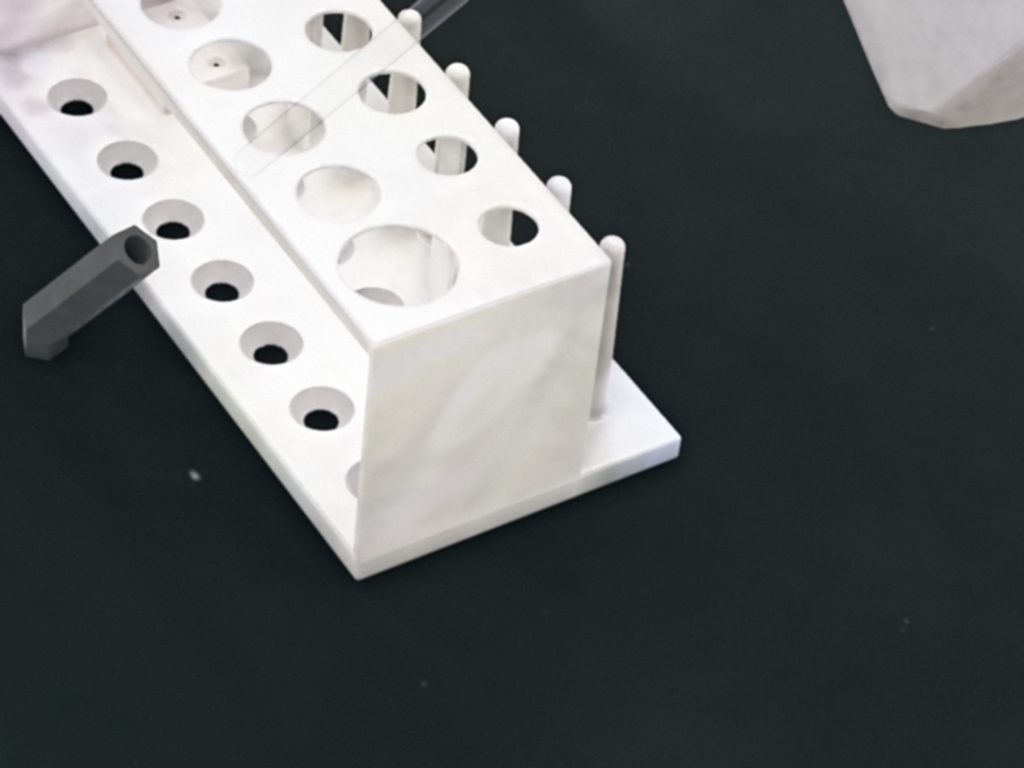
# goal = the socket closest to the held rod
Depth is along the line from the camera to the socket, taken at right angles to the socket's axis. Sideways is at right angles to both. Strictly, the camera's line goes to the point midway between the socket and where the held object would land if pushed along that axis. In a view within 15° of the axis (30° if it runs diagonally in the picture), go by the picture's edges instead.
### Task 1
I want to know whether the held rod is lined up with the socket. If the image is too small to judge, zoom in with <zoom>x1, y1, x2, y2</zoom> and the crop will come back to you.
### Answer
<zoom>80, 50, 360, 330</zoom>
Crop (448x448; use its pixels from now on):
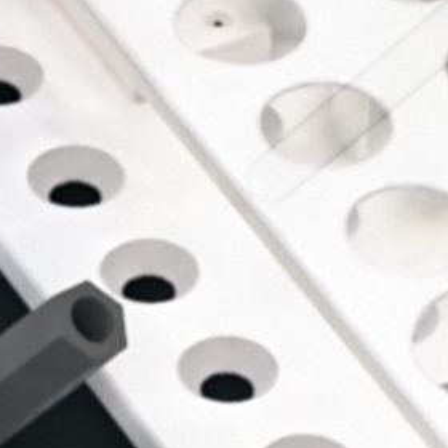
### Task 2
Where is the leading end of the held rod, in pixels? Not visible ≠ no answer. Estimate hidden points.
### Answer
[260, 188]
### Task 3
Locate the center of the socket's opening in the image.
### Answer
[92, 319]
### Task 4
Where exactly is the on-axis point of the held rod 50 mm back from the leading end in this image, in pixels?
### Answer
[429, 47]
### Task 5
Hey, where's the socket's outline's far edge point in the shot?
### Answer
[107, 308]
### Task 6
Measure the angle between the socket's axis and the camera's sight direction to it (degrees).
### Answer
42 degrees
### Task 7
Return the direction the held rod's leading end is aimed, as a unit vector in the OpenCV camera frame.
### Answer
[-0.57, 0.39, 0.72]
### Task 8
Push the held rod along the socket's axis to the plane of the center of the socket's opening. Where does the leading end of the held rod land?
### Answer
[92, 317]
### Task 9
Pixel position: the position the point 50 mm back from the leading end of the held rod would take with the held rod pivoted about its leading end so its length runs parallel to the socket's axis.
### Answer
[437, 52]
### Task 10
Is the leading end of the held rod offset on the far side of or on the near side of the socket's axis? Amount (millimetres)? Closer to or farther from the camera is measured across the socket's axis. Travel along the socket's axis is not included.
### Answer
0 mm
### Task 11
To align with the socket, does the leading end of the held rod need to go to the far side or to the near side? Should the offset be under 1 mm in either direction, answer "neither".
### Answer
neither
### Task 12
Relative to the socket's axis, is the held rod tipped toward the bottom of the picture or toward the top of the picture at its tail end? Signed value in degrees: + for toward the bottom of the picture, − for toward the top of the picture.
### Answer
-2
